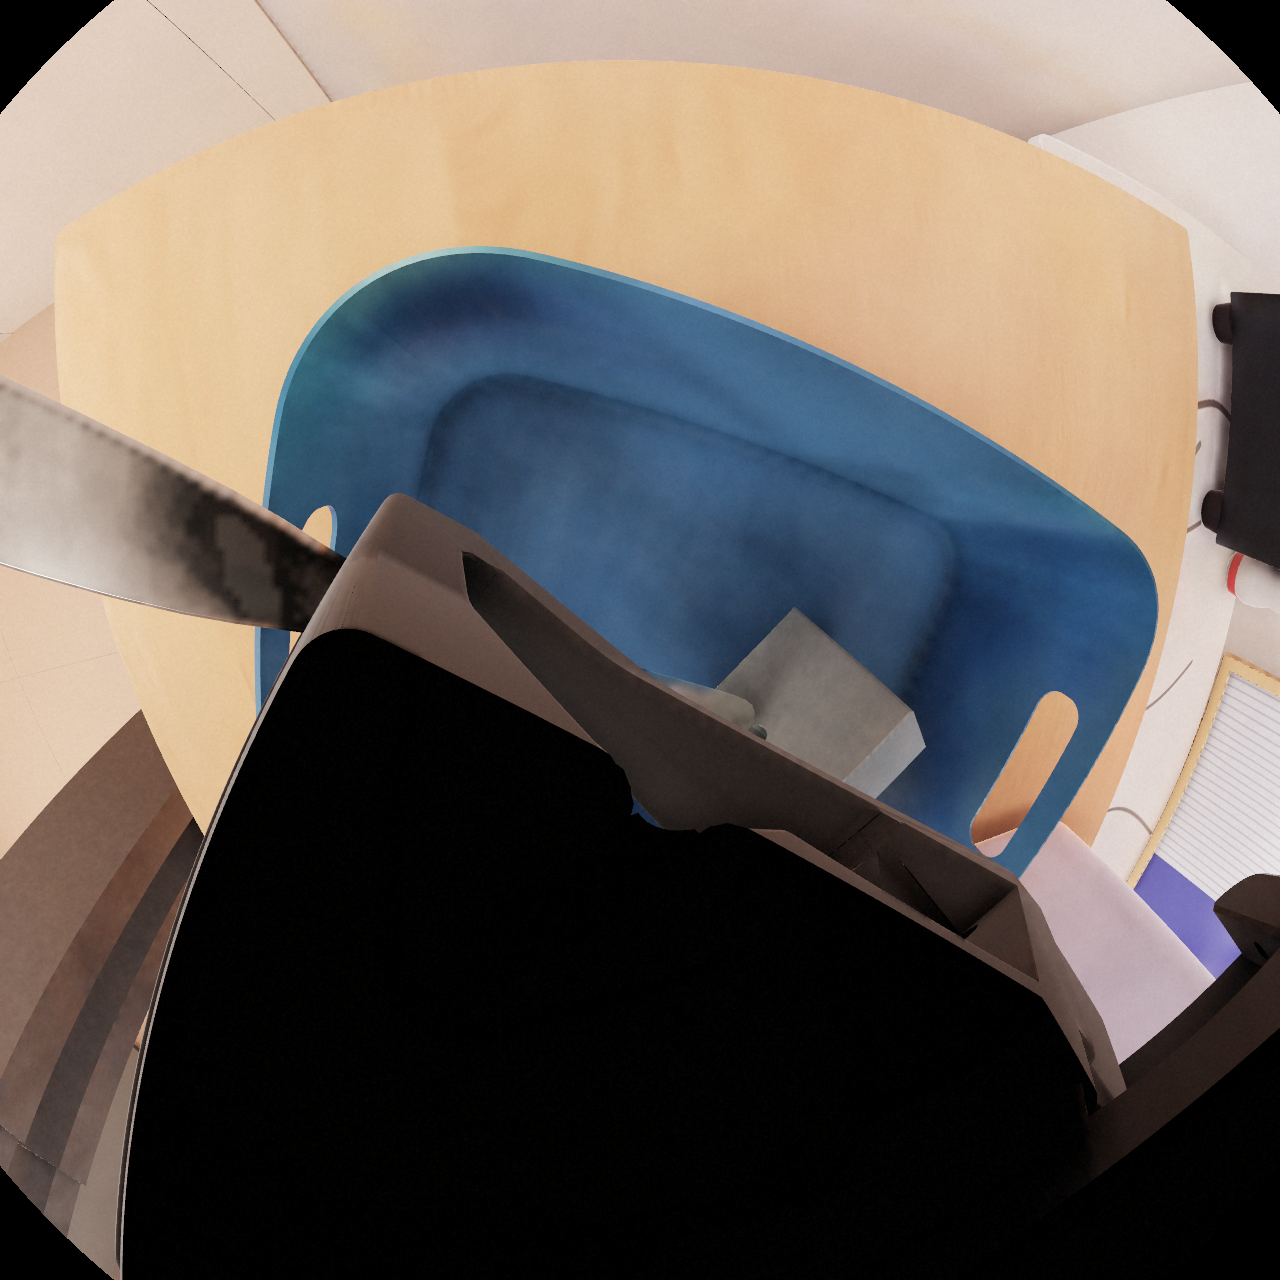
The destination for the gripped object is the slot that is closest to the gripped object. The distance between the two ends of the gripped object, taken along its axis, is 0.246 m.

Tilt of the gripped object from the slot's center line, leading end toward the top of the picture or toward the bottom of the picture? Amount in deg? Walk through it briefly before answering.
Leading end at x=742, y=725
50 mm back along its center line: x=649, y=698
If it were straight, that would be at x=649, y=660
The difference has a component of 36.6 px toward the bottom of the picture
At about 4.56 px/mm, that's 36.6 / 4.56 = 8.0 mm
Its tail end leans asin(8.0 / 50) = 9° that way, so its leading end points toward the top of the picture
Answer: up, 9°
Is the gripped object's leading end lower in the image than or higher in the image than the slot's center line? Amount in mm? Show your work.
Leading end at x=742, y=725, slot at x=742, y=748
Gap along the axis ≈ 0.8 mm
Pushed straight in, it lands at x=743, y=725
Its miss has a component of 22.5 px toward the top of the picture
Scale that way ≈ 3.47 px/mm
Offset = 22.5 / 3.47 = 6.5 mm
Answer: higher, 6.5 mm
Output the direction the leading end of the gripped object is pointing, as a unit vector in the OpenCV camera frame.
[0.53, 0.24, 0.82]
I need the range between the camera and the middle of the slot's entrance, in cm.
15.8 cm
